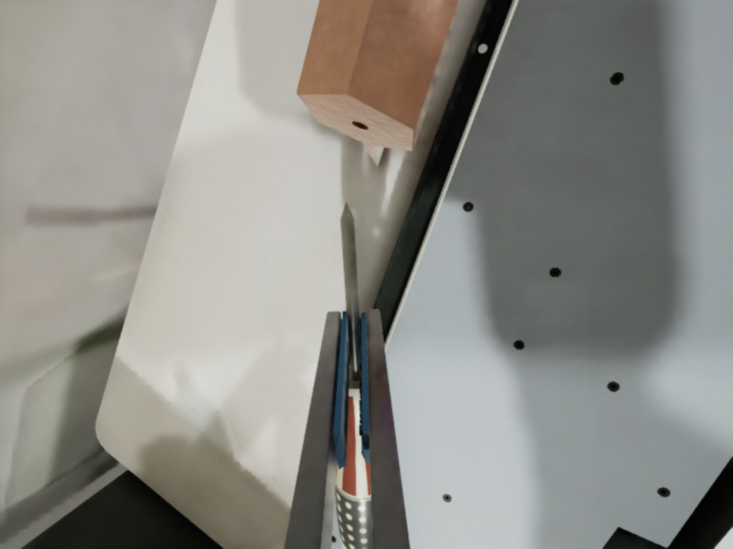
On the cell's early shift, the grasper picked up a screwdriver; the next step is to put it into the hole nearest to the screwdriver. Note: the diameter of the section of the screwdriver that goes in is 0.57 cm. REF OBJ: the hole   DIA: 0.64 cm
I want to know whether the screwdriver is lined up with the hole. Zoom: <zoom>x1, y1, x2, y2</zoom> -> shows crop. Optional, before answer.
<zoom>250, 70, 470, 290</zoom>
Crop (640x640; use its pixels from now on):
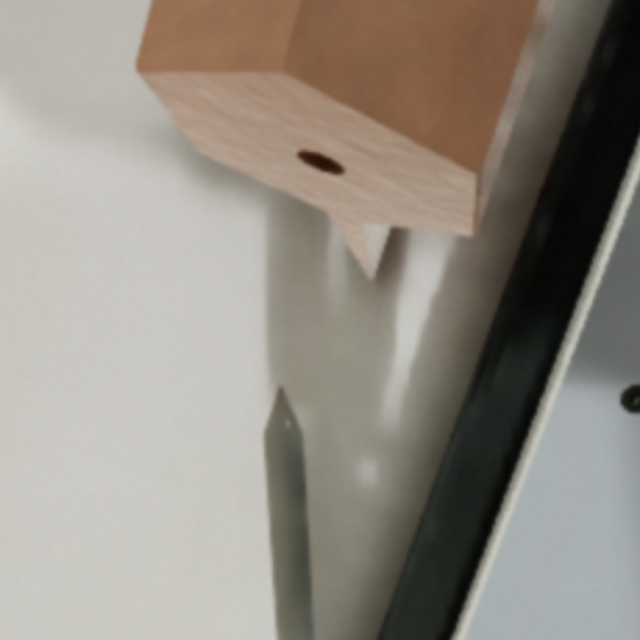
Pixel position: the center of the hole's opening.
(321, 162)
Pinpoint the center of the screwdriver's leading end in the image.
(280, 381)
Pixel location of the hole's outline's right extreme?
(345, 172)
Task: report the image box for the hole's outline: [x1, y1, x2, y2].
[296, 150, 345, 174]
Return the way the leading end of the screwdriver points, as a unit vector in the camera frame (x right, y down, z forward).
[-0.04, -0.97, -0.23]
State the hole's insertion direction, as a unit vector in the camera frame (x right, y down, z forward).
[0.31, -0.93, -0.18]
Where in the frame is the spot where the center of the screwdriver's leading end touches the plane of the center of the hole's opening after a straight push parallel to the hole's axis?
(342, 176)
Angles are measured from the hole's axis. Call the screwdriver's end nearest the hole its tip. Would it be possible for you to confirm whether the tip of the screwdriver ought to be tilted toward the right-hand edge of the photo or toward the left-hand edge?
It ought to be tilted toward the right-hand edge.
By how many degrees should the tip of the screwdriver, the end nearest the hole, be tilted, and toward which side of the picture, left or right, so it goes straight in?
20.6° to the right
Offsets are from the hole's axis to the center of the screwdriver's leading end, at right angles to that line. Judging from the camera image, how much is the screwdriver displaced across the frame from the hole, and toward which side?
3.2 mm toward the right
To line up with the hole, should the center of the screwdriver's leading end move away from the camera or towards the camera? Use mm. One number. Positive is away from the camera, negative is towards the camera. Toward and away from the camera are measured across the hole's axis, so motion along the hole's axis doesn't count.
-2.2
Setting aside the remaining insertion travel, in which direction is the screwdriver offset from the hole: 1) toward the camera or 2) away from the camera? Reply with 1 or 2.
2
